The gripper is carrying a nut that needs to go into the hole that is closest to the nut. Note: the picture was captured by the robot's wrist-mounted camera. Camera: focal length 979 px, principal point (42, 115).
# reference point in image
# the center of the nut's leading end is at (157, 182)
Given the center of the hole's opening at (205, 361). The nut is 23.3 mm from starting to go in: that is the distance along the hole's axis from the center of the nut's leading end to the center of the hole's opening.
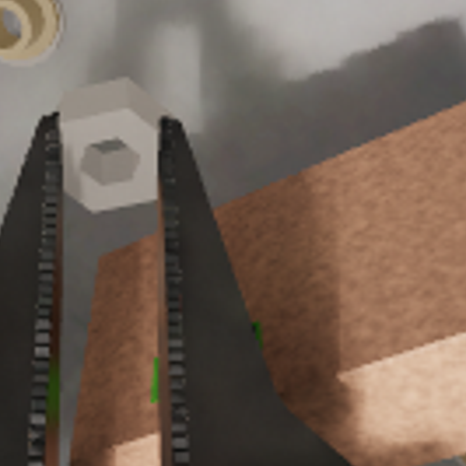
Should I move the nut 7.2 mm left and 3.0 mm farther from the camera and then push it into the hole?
Not yet. Tilt the nut's rear end 14° right, pivoting on its leading end. Then make that move, and guide it straight in.
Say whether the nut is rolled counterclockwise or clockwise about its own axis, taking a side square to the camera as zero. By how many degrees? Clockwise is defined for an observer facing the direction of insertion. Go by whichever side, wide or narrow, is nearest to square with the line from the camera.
Clockwise, 29°
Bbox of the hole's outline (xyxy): [156, 323, 257, 399]
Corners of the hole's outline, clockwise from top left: (158, 358), (255, 323), (257, 364), (156, 399)
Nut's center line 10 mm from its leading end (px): (83, 125)
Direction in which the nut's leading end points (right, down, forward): [0.74, 0.57, 0.36]
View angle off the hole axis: 51°
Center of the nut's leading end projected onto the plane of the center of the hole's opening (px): (269, 337)
